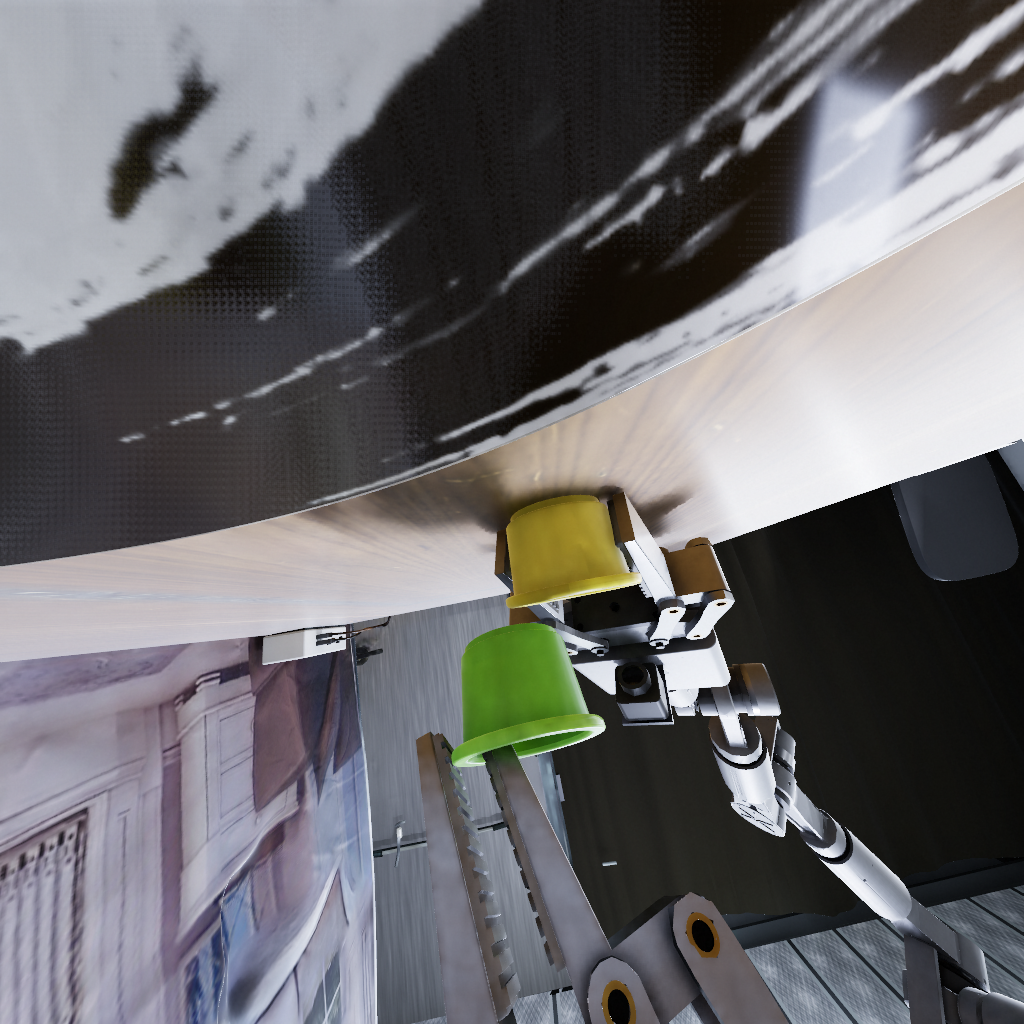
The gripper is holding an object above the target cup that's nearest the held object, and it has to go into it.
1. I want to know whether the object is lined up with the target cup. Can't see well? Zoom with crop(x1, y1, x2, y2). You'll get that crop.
crop(320, 490, 690, 860)
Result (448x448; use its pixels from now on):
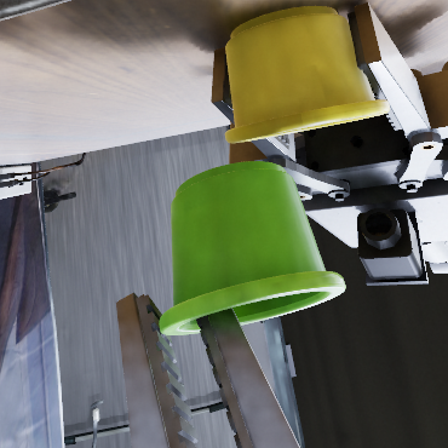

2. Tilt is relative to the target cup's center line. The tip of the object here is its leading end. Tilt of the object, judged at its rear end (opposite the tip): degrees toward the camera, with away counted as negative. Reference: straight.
24°

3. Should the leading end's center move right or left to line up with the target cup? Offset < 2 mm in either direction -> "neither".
Right

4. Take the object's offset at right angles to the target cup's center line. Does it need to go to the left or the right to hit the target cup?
right

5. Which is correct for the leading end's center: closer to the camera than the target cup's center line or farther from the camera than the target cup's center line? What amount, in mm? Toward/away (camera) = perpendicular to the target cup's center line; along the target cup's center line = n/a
Can't tell exactly from this view: somewhere between 7.0 mm closer and 10.0 mm farther. I'd look again from closer, or from another side.

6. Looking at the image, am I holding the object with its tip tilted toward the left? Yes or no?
Yes

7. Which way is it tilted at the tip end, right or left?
left
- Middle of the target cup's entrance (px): (306, 128)
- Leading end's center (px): (231, 185)
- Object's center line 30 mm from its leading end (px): (251, 294)
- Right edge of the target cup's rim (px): (373, 115)
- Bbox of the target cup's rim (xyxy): [240, 114, 375, 141]
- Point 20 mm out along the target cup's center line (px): (321, 191)
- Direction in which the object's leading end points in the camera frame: [-0.18, -0.74, 0.65]
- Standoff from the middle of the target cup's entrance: 13.1 mm
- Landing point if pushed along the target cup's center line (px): (224, 144)
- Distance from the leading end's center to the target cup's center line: 28.1 mm
